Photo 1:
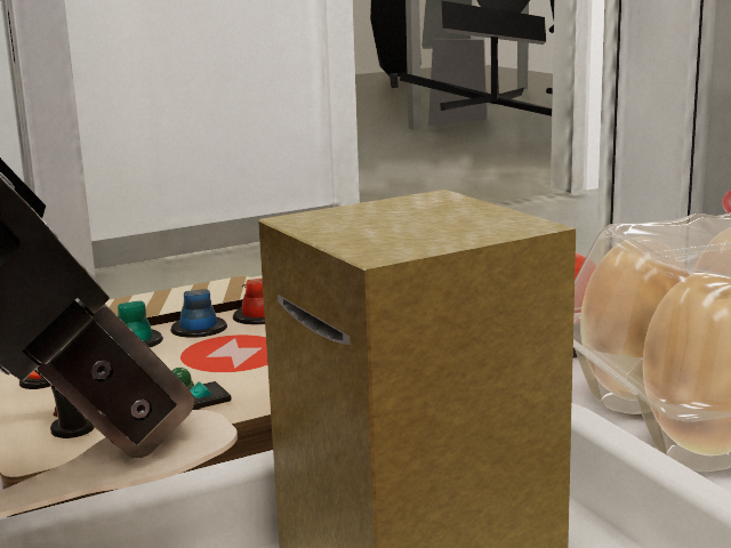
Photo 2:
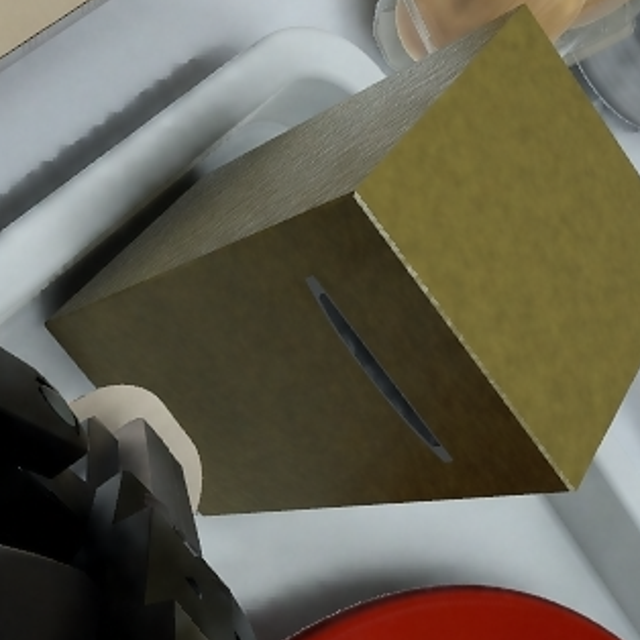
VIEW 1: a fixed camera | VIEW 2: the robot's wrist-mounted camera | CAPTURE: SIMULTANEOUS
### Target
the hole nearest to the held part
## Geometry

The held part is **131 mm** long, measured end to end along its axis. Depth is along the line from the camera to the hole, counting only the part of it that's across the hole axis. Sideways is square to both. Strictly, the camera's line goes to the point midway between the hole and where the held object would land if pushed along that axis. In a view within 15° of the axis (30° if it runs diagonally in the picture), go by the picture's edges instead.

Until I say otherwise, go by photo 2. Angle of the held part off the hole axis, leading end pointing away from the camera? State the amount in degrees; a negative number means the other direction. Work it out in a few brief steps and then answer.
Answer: If it were straight, the held part would be seen about 64° from end-on
It's seen about 68° from end-on
Its tail end leans 68 - 64 = 4° further from the camera, so its leading end points nearer to the camera
Answer: -4
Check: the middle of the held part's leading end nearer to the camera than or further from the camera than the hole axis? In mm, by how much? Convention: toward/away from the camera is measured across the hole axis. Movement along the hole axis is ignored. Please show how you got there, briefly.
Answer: Photo 2: leading end at x=175, y=421, hole at x=375, y=372
Photo 1: leading end at x=229, y=424, hole at x=311, y=322
Let g be the gap along the axis, d the offset away from photo 2's camera, and s the offset to the right in photo 2
s ≈ -20.3 mm
In photo 2 it looks 26.8 mm out along the axis: 0.82 g + 0.58 d + 0.04 s = 26.8
In photo 1 it looks 21.0 mm across the axis (down is positive): 1.0 d - 0.02 s = 21.0
Solving: g = 19.1 mm, d = 20.6 mm
Answer: further, 20.6 mm
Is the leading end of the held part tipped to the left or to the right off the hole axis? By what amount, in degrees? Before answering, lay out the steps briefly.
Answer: Leading end at x=175, y=421
10 mm back along its center line: x=133, y=462
If it were straight, that would be at x=137, y=463
The difference has a component of 4.2 px to the left
At about 6.17 px/mm, that's 4.2 / 6.17 = 0.7 mm
Its tail end leans asin(0.7 / 10) = 4° that way, so its leading end points to the right
Answer: right, 4 deg
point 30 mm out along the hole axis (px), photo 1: x=197, y=346
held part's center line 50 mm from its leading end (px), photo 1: x=32, y=489
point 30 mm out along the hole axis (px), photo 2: x=273, y=509
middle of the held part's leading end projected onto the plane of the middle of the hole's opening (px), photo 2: x=240, y=347
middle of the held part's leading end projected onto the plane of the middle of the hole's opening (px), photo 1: x=297, y=406
